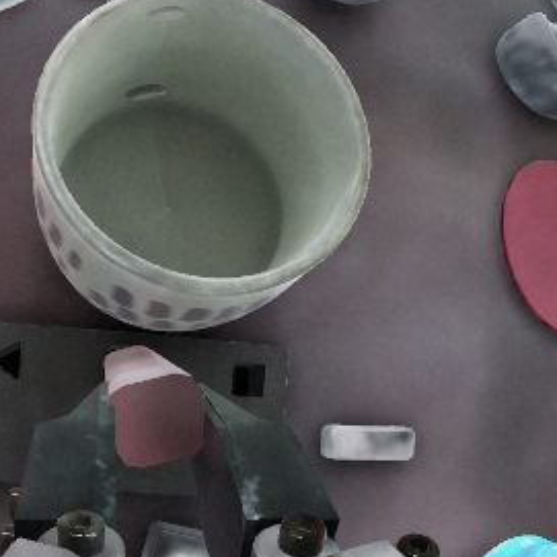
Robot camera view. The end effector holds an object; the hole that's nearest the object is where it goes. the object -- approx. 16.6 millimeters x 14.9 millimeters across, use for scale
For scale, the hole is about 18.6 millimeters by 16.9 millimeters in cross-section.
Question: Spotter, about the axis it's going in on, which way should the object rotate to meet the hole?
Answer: Clockwise
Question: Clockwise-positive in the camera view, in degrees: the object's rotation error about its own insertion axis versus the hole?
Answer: -18°
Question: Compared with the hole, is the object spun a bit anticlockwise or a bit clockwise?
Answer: anticlockwise
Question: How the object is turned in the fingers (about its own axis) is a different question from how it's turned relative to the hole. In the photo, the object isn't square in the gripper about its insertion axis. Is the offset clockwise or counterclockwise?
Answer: Counterclockwise
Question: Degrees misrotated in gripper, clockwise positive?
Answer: -16°
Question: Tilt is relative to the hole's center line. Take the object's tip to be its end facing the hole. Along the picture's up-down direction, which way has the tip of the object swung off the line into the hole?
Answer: Upward
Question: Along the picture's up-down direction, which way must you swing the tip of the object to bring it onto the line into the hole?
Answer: Downward
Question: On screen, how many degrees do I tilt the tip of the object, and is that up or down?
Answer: 7°, down
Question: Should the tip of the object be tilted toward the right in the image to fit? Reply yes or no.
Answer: no
